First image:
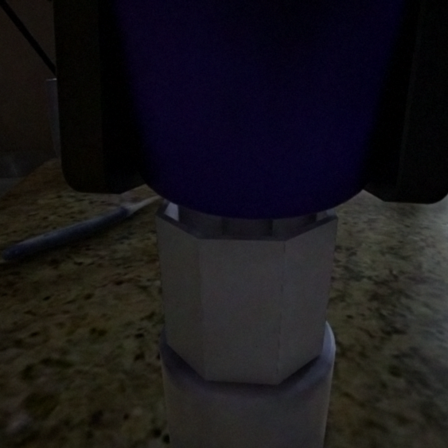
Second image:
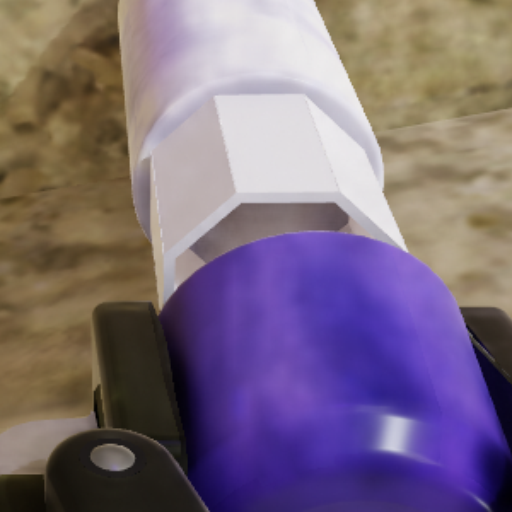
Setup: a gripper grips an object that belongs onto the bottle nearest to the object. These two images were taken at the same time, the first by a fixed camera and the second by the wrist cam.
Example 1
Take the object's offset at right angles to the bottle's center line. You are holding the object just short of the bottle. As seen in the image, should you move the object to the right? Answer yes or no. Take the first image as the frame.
No
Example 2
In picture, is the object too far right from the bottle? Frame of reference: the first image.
Yes
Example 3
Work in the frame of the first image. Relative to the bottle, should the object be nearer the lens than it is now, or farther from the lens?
Farther
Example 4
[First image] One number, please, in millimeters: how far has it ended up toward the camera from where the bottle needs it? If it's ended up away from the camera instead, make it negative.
+1.6 mm
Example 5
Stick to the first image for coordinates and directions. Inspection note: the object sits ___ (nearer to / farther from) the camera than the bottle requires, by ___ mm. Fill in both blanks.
Nearer to, 1.6 mm
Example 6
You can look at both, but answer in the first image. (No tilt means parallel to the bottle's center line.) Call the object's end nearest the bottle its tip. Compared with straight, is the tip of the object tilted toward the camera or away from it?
The tip is tilted 10.3° away from the camera.
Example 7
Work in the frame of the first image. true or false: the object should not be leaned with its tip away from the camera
true
